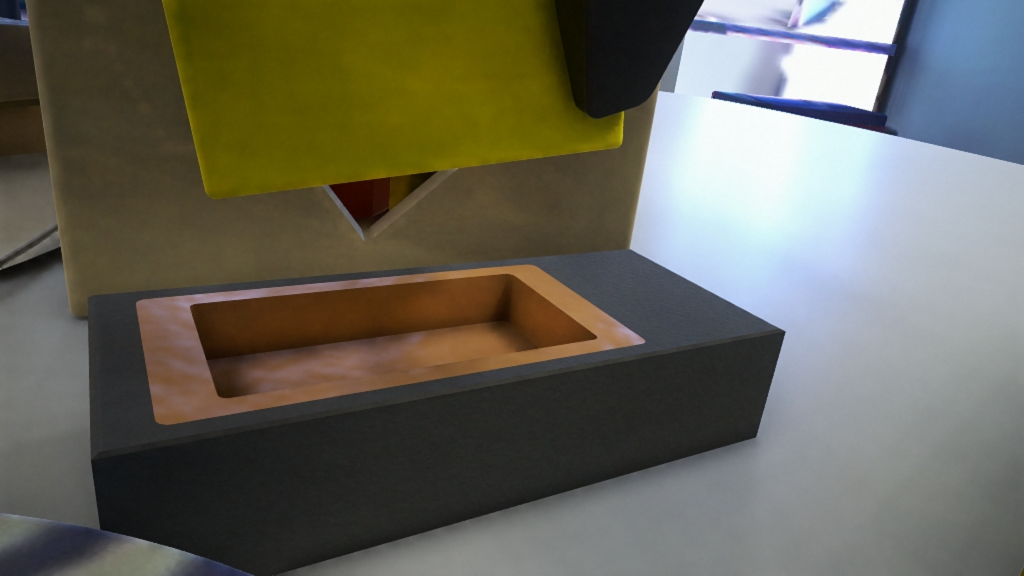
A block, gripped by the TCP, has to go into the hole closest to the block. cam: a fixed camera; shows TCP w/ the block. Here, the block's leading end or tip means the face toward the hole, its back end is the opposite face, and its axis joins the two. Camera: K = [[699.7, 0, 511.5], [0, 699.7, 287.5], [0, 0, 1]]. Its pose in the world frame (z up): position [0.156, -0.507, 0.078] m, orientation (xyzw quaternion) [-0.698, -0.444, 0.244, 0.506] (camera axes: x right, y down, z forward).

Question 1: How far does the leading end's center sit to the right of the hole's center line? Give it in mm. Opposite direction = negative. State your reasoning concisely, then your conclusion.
Leading end at (409, 144), hole at (399, 321)
Gap along the axis ≈ 30.9 mm
Pushed straight in, it lands at (399, 322)
Its miss has a component of 1.0 px to the right
Scale that way ≈ 5.83 px/mm
Offset = 1.0 / 5.83 = 0.2 mm
Answer: 0.2
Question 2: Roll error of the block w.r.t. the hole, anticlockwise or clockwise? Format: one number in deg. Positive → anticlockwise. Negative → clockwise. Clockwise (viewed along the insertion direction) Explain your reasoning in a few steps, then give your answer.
Across its leading end, its midline runs from (203, 167) to (580, 124)
Matched to the hole, that would run from (205, 174) to (570, 120)
So it's rolled about 6° clockwise
Answer: -6
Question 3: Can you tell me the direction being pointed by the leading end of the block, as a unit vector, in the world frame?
[-0.05, 0.15, -0.99]
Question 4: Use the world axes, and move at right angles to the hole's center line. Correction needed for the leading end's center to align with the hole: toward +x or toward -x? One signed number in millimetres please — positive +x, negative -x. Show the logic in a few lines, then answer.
Move to the right ≈ -0.2 mm, along [0.38, 0.93, 0.00]
Move further from the camera ≈ 0.1 mm, along [-0.93, 0.38, 0.00]
x: -0.2 × 0.38 + 0.1 × -0.93 = -0.2 mm
Answer: -0.2
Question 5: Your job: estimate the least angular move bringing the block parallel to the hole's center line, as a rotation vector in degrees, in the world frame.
[-8, -3, 0]
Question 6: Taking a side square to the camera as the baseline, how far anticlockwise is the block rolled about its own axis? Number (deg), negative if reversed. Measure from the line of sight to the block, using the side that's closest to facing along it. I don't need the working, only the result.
14
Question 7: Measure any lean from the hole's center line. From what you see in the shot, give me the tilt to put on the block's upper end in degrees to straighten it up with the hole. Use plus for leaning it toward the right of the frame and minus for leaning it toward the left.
7°
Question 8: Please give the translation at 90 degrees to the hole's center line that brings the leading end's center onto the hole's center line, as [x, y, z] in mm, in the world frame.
[-0.2, -0.1, 0.0]
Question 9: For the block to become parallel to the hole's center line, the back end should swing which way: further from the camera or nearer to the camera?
Further
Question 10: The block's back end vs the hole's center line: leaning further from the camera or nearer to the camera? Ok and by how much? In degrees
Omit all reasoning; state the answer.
Nearer, 6°
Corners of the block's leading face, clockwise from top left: (200, 139), (543, 105), (625, 149), (207, 203)
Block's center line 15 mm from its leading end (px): (402, 44)
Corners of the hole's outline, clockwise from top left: (188, 304), (511, 273), (600, 338), (218, 400)
